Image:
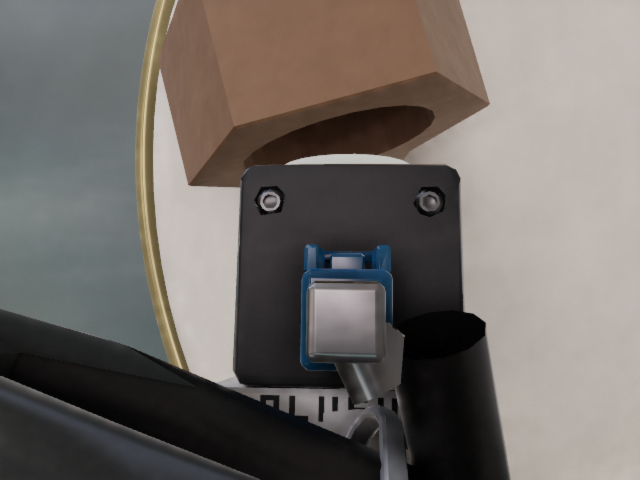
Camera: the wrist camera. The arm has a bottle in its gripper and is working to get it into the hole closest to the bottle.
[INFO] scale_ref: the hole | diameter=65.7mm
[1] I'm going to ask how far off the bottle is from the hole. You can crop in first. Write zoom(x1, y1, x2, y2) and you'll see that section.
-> zoom(190, 0, 500, 310)
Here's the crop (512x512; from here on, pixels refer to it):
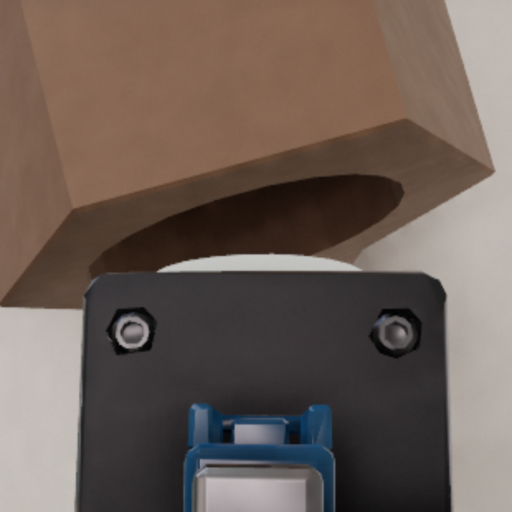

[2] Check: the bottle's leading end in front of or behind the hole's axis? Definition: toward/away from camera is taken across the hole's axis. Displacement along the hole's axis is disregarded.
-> Behind

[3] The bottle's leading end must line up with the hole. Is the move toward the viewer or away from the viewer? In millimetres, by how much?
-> Toward, 10.7 mm

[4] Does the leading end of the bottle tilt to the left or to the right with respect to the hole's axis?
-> Right

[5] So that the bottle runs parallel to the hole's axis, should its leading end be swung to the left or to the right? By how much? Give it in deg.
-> Left, 14.4°

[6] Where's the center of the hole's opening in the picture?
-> (244, 242)

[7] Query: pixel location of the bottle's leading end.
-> (257, 280)

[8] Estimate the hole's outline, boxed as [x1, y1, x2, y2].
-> [85, 173, 404, 294]

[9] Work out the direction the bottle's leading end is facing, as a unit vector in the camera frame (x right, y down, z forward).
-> [0.00, -1.00, 0.08]

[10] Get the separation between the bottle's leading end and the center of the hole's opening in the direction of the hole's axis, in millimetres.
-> 6.1 mm

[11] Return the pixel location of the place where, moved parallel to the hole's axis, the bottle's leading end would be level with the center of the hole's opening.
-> (250, 253)
